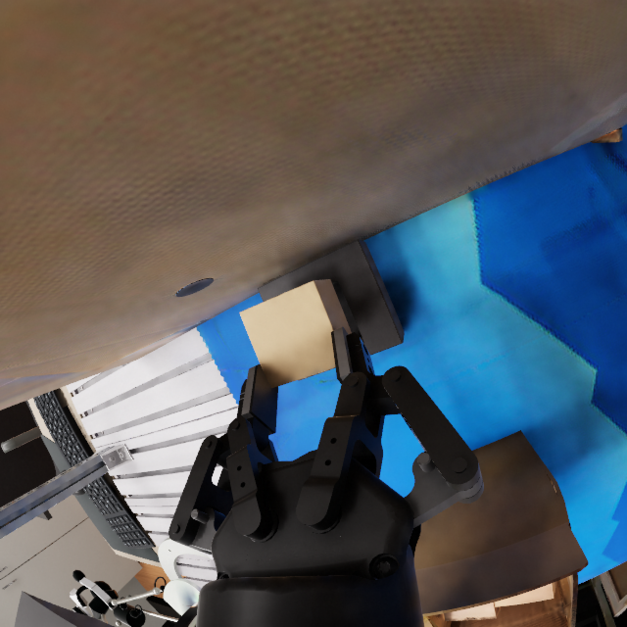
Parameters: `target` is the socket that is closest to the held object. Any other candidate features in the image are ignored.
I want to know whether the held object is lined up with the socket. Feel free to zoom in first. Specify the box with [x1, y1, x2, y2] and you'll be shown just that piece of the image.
[190, 240, 370, 420]
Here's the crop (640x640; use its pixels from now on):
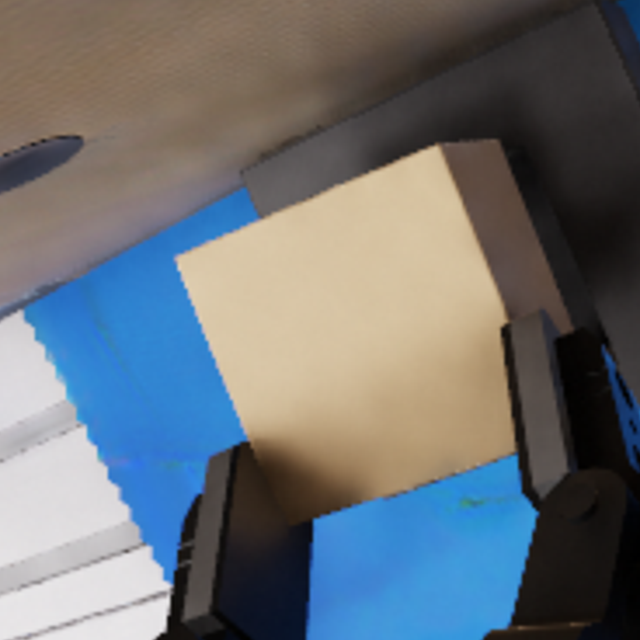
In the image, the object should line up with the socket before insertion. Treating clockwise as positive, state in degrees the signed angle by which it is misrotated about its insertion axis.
+2°
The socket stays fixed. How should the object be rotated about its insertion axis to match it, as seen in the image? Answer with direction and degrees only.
counterclockwise 2 degrees
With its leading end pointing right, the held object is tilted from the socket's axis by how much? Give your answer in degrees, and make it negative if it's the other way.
-4
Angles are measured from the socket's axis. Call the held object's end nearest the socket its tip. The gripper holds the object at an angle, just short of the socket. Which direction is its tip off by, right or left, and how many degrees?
Left, 4 degrees
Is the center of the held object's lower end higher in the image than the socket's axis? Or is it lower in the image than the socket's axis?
higher
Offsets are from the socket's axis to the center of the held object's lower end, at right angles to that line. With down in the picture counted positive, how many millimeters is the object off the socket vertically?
-3 mm
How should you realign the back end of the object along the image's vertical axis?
Tilt it down
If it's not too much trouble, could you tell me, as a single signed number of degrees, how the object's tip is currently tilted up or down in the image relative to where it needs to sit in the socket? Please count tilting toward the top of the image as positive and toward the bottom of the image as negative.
-2°
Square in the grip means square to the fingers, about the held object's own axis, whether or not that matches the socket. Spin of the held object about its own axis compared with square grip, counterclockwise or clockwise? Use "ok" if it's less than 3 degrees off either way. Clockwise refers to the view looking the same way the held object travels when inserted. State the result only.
clockwise
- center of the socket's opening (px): [466, 298]
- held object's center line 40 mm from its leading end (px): [373, 336]
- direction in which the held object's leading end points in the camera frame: [0.23, -0.12, 0.97]
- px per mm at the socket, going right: 4.5
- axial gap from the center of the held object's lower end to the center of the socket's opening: 19 mm
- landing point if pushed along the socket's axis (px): [458, 283]
